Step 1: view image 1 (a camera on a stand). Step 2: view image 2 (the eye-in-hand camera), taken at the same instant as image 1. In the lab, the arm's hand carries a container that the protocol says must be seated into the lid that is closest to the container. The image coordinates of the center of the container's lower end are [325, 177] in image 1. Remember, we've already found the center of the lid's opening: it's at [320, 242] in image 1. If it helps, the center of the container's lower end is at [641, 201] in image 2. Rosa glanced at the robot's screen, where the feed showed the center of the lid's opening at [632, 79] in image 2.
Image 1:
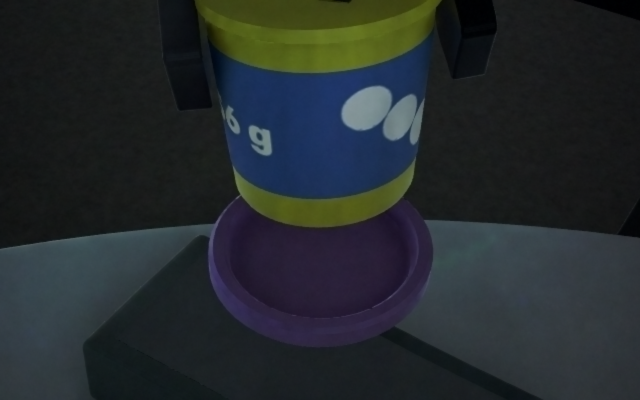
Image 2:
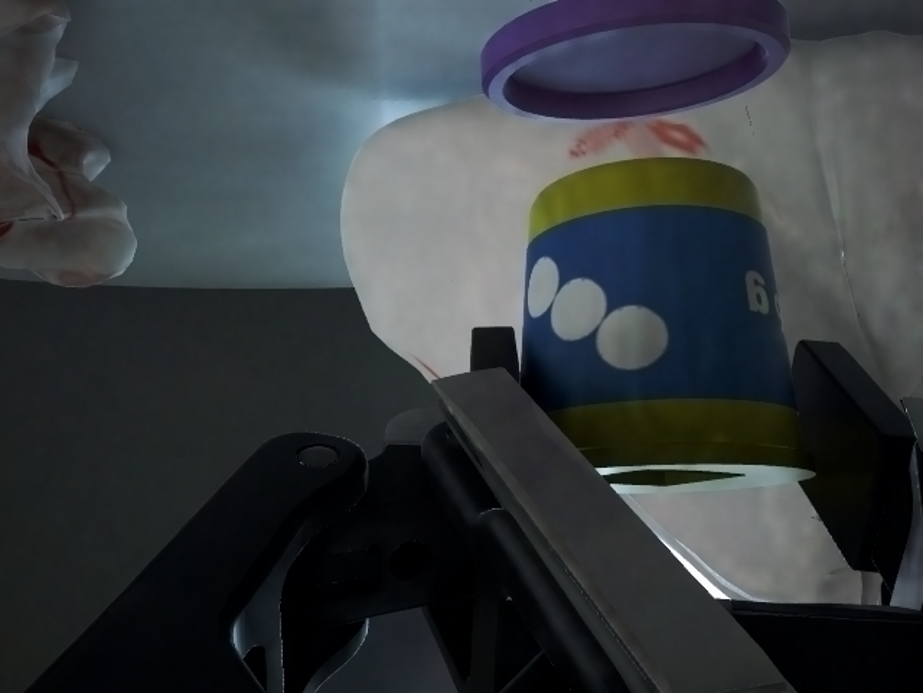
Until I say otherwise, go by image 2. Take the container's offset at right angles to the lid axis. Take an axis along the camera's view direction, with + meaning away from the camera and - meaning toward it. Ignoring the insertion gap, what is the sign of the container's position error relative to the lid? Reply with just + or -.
+
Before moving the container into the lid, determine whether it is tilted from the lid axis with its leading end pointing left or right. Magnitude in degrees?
0.9° right
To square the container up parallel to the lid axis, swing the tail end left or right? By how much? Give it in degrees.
0.9° right
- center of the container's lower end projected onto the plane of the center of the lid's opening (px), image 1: [322, 244]
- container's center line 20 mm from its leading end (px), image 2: [647, 315]
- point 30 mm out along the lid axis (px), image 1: [325, 143]
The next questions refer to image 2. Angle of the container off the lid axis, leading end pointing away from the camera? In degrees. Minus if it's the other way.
10.0
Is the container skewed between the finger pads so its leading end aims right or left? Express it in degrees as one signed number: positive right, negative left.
-2.4
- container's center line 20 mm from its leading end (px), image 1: [321, 95]
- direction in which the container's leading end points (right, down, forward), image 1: [0.04, 0.82, 0.57]
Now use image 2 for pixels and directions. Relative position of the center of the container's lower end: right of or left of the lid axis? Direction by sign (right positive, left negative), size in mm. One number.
0.1
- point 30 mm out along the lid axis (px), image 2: [644, 254]
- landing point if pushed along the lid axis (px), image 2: [632, 80]
